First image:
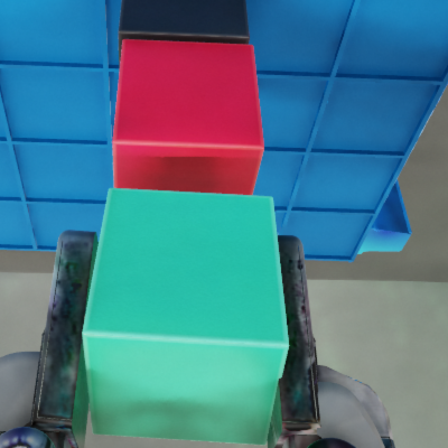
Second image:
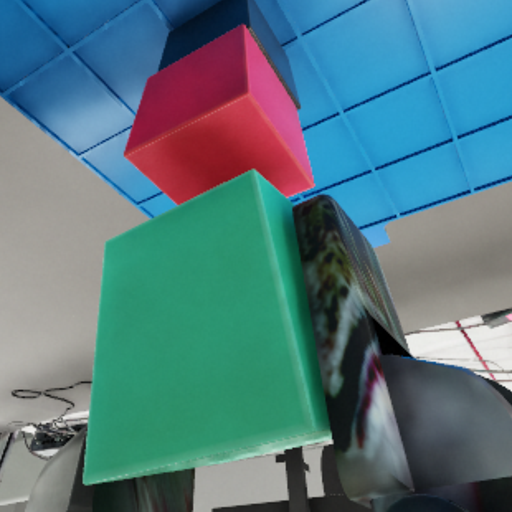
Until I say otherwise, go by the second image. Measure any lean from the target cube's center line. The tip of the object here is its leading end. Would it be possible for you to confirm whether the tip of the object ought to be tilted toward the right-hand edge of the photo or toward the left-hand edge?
It ought to be tilted toward the right-hand edge.
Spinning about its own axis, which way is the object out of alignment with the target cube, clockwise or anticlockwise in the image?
It's out anticlockwise.
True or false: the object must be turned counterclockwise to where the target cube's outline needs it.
False
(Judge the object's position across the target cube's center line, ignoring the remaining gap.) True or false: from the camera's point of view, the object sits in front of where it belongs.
False
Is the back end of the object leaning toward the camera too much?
No
